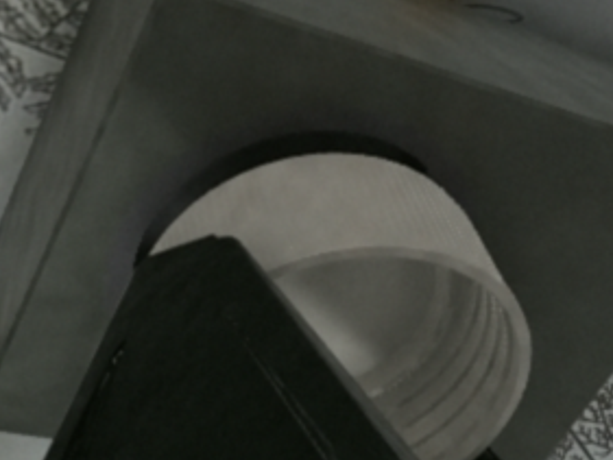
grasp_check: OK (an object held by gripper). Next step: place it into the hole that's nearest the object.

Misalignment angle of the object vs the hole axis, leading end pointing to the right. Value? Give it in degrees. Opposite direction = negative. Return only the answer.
1.6

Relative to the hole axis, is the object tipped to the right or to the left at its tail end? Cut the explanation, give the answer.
left

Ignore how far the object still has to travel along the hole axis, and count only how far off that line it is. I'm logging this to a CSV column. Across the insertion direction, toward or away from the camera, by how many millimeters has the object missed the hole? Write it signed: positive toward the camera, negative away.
4.8

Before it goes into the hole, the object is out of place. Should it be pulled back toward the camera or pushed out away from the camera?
Pushed out

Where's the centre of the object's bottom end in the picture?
(306, 289)

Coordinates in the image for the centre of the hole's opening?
(297, 270)

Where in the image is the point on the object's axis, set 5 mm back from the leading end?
(316, 320)

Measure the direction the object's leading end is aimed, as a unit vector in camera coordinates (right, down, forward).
[-0.18, -0.53, 0.83]

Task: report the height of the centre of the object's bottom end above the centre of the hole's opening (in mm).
8.6 mm

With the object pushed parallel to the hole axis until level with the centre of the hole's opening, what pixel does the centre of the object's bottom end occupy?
(288, 242)

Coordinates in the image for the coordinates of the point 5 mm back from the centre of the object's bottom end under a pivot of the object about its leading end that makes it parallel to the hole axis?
(317, 319)

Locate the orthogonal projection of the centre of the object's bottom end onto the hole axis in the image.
(315, 318)
